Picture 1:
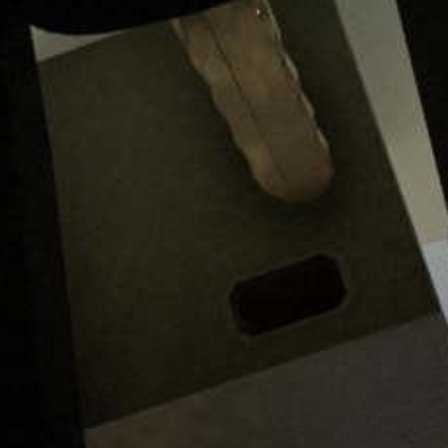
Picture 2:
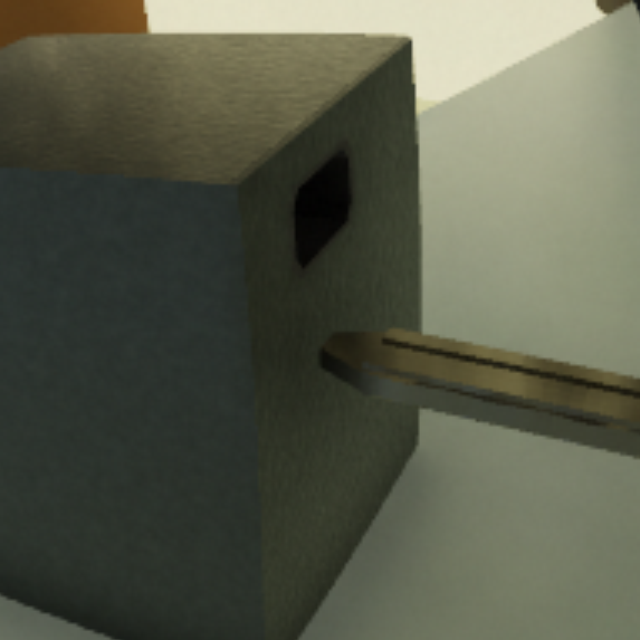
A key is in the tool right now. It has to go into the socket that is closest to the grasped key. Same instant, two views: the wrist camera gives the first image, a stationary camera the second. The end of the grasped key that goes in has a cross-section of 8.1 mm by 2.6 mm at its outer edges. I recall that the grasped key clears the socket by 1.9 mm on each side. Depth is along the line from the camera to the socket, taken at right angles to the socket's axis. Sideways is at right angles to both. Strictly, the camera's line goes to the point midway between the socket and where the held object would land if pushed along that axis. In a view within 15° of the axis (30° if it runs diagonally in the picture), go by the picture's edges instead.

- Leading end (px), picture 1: (306, 194)
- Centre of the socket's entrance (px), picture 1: (286, 295)
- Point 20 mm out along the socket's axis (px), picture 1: (237, 211)
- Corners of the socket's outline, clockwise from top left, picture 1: (225, 286), (332, 250), (349, 303), (240, 341)
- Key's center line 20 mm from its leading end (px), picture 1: (258, 92)
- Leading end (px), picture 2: (326, 349)
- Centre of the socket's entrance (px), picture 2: (324, 206)
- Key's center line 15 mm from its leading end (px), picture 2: (514, 389)
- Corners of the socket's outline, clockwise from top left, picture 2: (291, 195), (347, 142), (351, 215), (297, 275)
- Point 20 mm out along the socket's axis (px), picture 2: (579, 236)
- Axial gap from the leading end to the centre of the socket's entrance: 1.8 mm
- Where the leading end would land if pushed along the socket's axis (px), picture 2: (305, 345)
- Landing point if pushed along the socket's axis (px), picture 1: (310, 201)
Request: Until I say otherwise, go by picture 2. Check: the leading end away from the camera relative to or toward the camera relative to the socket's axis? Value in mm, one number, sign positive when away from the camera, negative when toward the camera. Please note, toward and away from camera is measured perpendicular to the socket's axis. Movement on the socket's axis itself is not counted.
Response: -0.2
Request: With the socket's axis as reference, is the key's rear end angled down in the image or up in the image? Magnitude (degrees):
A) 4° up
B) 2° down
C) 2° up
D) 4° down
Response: B
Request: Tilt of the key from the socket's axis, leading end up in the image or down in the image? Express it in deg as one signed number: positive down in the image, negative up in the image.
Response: -2
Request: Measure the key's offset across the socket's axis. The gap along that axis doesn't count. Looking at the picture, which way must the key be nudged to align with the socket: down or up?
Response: Up
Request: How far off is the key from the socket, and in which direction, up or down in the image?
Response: 10.8 mm down
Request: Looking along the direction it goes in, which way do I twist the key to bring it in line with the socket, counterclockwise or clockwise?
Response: Twist it 4° counterclockwise.
